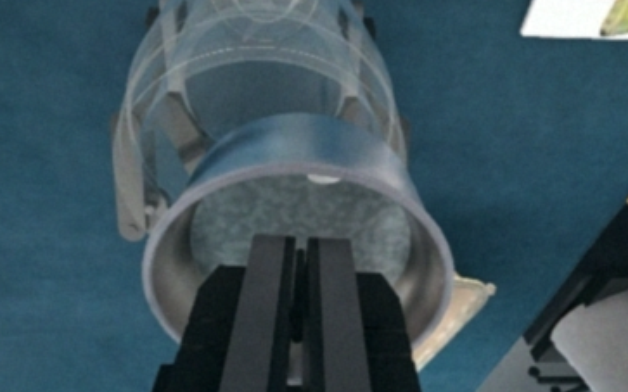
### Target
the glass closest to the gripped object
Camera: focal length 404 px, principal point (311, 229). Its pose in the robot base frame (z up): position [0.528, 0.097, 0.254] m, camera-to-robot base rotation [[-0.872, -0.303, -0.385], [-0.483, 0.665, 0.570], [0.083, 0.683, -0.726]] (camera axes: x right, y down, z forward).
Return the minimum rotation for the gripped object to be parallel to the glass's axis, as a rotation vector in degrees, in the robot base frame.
[-3, -7, 0]
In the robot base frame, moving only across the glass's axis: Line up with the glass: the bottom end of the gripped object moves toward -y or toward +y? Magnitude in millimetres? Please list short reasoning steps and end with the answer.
Move to the right ≈ -7.2 mm, along [-0.88, -0.48, 0.00]
Move away from the viewer ≈ -3.4 mm, along [-0.48, 0.88, 0.00]
y: -7.2 × -0.48 + -3.4 × 0.88 = 0.5 mm
Answer: 0.5 mm +y
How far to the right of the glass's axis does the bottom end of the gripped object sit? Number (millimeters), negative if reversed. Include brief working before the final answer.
Leading end at (301, 222), glass at (265, 188)
Gap along the axis ≈ 7.8 mm
Pushed straight in, it lands at (299, 198)
Its miss has a component of 32.9 px to the right
Scale that way ≈ 4.57 px/mm
Offset = 32.9 / 4.57 = 7.2 mm
Answer: 7.2
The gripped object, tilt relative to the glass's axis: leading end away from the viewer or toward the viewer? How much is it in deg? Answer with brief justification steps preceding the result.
If it were straight, the gripped object would be seen about 42° from end-on
It's seen about 37° from end-on
Its back end leans 42 - 37 = 5° toward the viewer, so its leading end points away from the viewer
Answer: 5° away
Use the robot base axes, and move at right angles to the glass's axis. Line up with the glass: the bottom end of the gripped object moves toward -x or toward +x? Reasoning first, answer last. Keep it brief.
Move to the right ≈ -7.2 mm, along [-0.88, -0.48, 0.00]
Move away from the viewer ≈ -3.4 mm, along [-0.48, 0.88, 0.00]
x: -7.2 × -0.88 + -3.4 × -0.48 = 8.0 mm
Answer: +x
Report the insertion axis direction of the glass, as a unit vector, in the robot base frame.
[0.00, 0.00, -1.00]
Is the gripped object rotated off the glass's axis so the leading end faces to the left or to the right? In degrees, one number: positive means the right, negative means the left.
5
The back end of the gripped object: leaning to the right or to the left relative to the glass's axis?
left
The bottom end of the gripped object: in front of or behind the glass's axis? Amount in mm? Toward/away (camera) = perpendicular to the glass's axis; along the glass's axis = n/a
3.4 mm behind
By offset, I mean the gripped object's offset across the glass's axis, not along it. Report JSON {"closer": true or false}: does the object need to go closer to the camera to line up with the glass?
{"closer": true}
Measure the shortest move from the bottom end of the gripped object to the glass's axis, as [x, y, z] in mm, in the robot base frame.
[8.0, 0.4, 0.0]
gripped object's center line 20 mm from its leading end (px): (298, 292)
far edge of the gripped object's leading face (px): (302, 300)
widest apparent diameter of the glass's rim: 258 px
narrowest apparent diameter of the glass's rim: 207 px
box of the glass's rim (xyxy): [134, 60, 390, 270]
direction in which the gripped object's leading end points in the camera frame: [0.00, -0.61, 0.79]
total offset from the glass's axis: 8.0 mm
